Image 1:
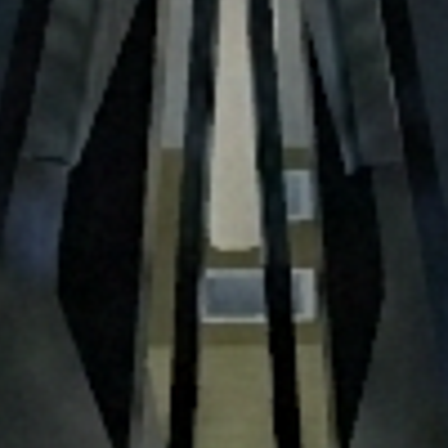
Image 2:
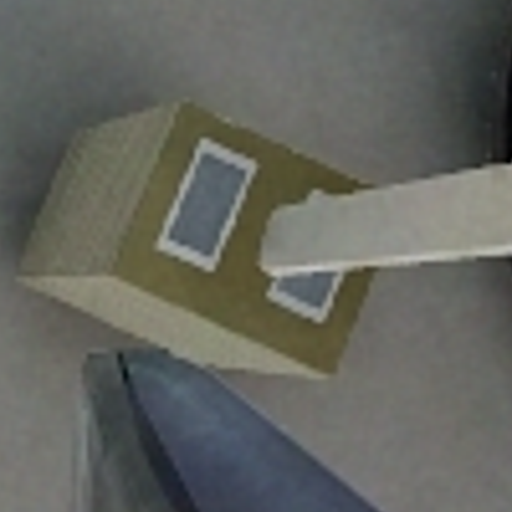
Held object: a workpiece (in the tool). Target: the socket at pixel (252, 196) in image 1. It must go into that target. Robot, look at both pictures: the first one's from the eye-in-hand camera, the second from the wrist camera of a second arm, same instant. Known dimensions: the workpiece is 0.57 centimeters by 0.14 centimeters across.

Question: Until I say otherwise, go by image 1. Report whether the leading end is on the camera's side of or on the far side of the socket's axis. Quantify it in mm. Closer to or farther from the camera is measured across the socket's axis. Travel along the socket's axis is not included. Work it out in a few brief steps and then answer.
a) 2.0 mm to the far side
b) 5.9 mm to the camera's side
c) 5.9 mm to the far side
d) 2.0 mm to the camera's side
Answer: Image 1: leading end at [242, 242], socket at [252, 196]
Image 2: leading end at [270, 242], socket at [207, 204]
Let g be the gap along the axis, d the offset away from image 1's camera, and s the offset to the right in image 1
s ≈ -1.1 mm
In image 1 it looks -4.5 mm out along the axis: 0.39 g + 0.92 d + 0.01 s = -4.5
In image 2 it looks 4.9 mm out along the axis: 0.22 g - 0.84 d + 0.5 s = 4.9
Solving: g = 2.3 mm, d = -5.9 mm
Answer: b

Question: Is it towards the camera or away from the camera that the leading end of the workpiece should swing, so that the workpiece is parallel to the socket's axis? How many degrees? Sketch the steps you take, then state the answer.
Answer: If it were straight, the workpiece would be seen about 22° from end-on
It's seen about 23° from end-on
Its rear end leans 23 - 22 = 1° away from the camera, so its leading end points towards the camera
Answer: Away, 1°

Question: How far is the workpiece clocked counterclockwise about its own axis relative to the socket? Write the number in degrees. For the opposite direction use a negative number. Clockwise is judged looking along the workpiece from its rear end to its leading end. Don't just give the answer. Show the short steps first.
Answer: Across its leading end, its midline runs from [215, 246] to [268, 239]
Matched to the socket, that would run from [215, 243] to [268, 242]
So it's rolled about 8° counterclockwise
Answer: 8

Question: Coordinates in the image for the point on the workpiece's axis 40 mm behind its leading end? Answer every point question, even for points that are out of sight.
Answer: [237, 49]

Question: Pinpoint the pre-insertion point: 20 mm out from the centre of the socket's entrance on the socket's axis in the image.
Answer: [249, 111]

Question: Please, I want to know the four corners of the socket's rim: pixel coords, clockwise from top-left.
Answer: [205, 177], [299, 175], [300, 215], [205, 217]

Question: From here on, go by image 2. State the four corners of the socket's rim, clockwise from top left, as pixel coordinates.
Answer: [203, 150], [248, 171], [211, 259], [166, 238]

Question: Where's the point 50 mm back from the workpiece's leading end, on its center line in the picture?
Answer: [428, 219]

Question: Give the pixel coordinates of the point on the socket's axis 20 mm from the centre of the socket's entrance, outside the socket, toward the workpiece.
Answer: [261, 197]

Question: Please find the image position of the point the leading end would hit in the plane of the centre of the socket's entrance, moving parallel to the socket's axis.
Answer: [264, 242]

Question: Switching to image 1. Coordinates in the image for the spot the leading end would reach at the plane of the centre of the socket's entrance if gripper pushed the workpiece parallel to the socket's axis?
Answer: [242, 251]

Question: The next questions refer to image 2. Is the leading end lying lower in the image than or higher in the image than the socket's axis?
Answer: Lower

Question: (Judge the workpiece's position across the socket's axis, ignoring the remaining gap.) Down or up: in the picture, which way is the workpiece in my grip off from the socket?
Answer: down
